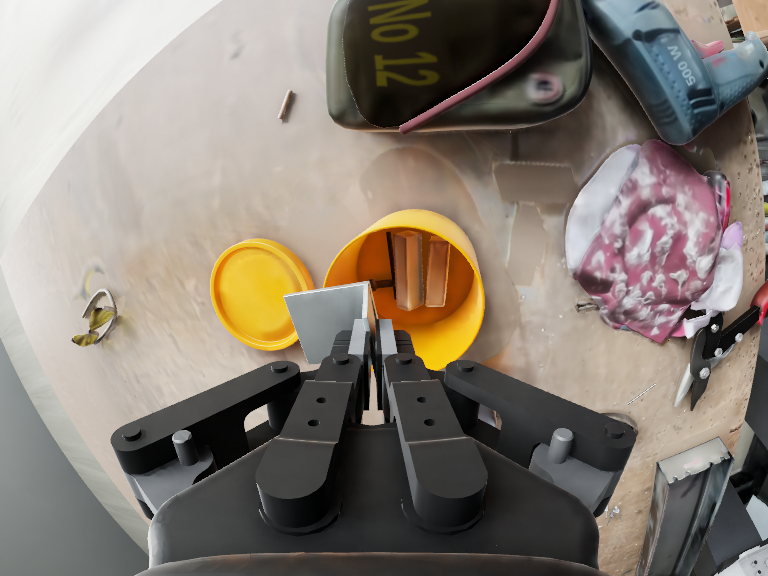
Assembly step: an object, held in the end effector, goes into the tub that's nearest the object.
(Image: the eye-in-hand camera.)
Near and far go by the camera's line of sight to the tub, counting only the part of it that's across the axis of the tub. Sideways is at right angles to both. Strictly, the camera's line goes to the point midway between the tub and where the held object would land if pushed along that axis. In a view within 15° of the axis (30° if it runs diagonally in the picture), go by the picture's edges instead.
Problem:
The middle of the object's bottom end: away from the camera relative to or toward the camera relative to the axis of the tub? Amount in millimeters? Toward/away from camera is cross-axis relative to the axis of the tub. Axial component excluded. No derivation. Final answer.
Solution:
11 mm toward
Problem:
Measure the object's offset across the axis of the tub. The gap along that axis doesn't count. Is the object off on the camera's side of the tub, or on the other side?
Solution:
the camera's side
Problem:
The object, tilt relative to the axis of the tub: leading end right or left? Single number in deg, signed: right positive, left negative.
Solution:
-12
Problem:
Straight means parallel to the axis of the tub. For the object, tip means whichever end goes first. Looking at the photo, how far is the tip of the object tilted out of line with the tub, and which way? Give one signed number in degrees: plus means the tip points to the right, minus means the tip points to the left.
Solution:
-12°
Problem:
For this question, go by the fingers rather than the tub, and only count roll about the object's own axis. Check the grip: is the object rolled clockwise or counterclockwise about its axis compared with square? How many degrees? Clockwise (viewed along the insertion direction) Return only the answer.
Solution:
12° counterclockwise
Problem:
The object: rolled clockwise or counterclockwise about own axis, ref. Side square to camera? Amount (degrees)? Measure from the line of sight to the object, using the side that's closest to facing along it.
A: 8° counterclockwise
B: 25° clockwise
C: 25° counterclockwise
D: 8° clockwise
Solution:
C
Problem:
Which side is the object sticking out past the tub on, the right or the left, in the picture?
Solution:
left
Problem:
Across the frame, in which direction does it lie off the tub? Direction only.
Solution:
left
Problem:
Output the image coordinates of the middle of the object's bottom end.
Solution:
[336, 325]
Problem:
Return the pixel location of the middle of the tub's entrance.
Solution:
[401, 307]
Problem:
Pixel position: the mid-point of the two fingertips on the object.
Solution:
[373, 347]
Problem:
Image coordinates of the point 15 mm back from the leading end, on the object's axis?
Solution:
[332, 341]
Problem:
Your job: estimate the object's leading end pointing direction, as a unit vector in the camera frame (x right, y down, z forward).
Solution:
[-0.01, -0.39, 0.92]
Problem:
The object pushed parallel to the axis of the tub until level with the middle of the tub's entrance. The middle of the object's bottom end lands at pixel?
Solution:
[374, 274]
